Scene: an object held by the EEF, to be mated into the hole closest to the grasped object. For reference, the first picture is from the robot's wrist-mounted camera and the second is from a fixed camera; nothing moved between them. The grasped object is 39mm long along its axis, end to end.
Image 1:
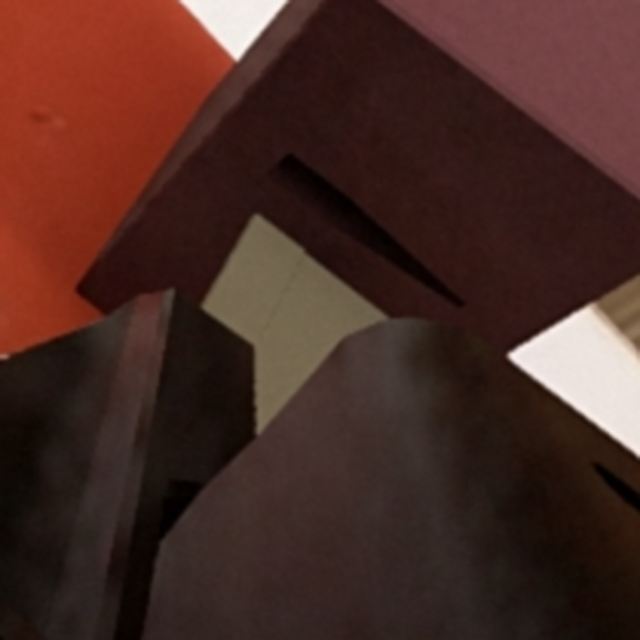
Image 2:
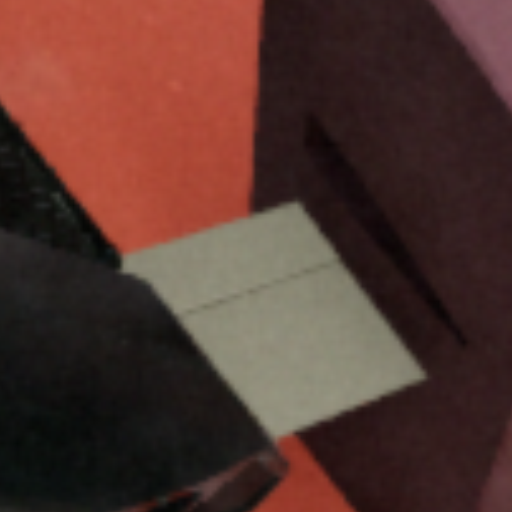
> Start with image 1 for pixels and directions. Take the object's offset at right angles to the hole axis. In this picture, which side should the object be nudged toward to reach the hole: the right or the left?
It should be nudged toward the right.
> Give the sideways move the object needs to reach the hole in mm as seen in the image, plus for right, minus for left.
+2.1 mm
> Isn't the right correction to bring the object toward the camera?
Yes
